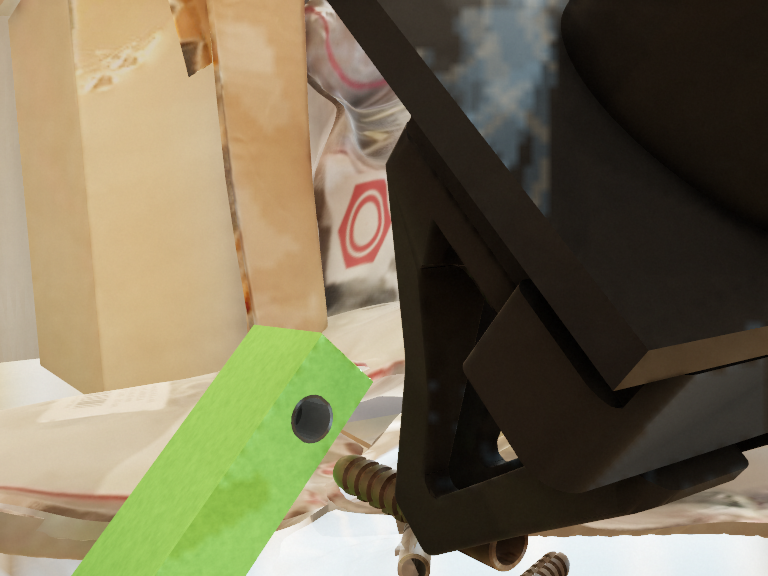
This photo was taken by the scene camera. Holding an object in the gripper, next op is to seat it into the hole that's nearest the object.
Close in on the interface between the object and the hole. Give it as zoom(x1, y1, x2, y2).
zoom(260, 350, 480, 570)
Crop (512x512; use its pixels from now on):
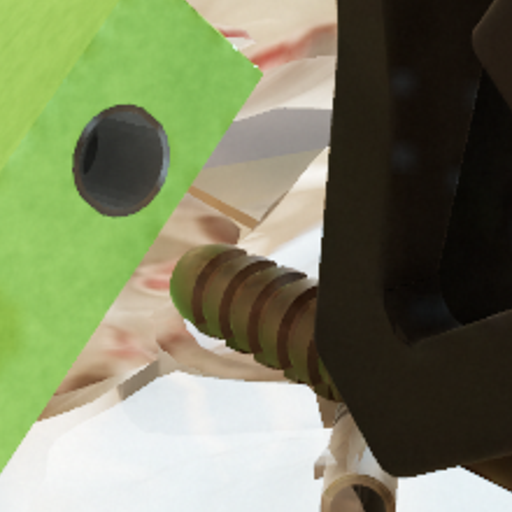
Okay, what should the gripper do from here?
Swing the object's tail end 4.2° toward the top of the picture and 3.4° toward the viewer, pivoting on its leading end. Shift the object 9.1 mm toward the top of the picture and 3.7 mm toward the viewer. Then push it straight in.
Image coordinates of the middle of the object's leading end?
(198, 280)
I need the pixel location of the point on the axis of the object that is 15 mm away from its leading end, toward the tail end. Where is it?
(291, 322)
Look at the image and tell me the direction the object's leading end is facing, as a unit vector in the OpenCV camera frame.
[-0.60, -0.11, 0.79]
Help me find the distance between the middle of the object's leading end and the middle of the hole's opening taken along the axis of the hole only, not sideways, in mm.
13.6 mm
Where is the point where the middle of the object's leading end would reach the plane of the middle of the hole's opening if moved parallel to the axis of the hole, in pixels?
(125, 256)
